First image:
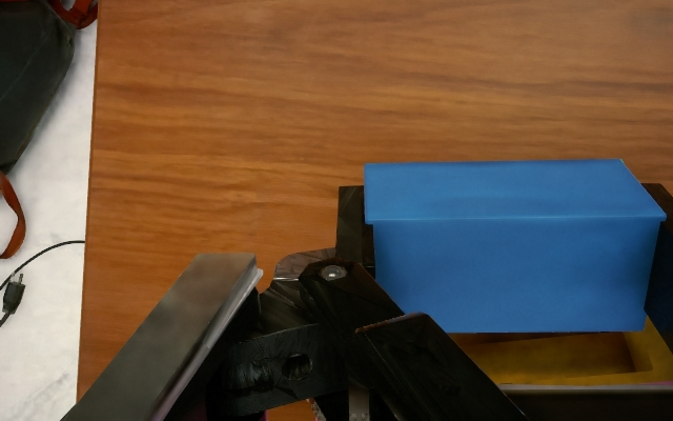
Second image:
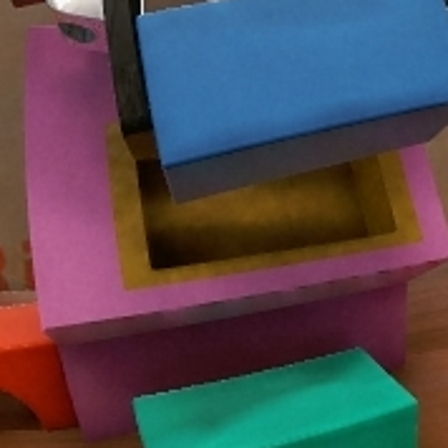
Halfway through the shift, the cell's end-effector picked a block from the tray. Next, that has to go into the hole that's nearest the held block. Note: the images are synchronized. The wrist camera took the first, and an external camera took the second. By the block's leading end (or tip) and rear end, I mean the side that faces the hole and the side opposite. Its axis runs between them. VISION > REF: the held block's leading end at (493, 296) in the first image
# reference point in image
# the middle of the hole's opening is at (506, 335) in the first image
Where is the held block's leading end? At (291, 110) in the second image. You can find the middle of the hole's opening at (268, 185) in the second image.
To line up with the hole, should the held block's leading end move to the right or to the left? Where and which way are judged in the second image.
right
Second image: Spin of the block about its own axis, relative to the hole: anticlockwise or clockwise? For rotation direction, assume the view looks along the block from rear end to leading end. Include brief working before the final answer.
Across its leading end, its midline runs from (160, 141) to (412, 86)
Matched to the hole, that would run from (158, 129) to (414, 96)
So it's rolled about 5° anticlockwise
Final answer: anticlockwise
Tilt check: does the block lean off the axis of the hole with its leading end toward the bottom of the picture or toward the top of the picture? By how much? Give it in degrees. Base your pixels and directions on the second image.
up, 8°
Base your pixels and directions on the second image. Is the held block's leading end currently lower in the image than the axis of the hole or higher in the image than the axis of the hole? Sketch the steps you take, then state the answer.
Leading end at (291, 110), hole at (268, 185)
Gap along the axis ≈ 21.0 mm
Pushed straight in, it lands at (268, 149)
Its miss has a component of 36.1 px toward the top of the picture
Scale that way ≈ 3.69 px/mm
Offset = 36.1 / 3.69 = 9.8 mm
Final answer: higher
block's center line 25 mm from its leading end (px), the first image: (501, 200)
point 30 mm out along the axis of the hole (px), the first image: (493, 240)
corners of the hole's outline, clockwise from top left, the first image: (386, 307), (621, 282), (654, 370), (381, 393)
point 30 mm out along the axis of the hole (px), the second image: (304, 134)
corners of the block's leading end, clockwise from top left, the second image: (148, 80), (394, 33), (430, 142), (174, 206)
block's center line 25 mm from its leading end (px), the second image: (308, 62)
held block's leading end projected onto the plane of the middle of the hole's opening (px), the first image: (502, 363)
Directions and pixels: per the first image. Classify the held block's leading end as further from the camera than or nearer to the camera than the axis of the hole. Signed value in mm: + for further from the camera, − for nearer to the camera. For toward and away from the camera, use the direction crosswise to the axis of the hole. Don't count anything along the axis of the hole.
-9.7
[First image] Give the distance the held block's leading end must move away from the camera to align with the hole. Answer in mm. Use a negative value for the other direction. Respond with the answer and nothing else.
9.7
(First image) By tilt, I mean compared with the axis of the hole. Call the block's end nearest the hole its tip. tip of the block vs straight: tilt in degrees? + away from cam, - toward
-5°
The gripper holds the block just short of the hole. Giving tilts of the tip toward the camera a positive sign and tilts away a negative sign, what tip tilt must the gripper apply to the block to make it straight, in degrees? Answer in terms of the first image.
-5°
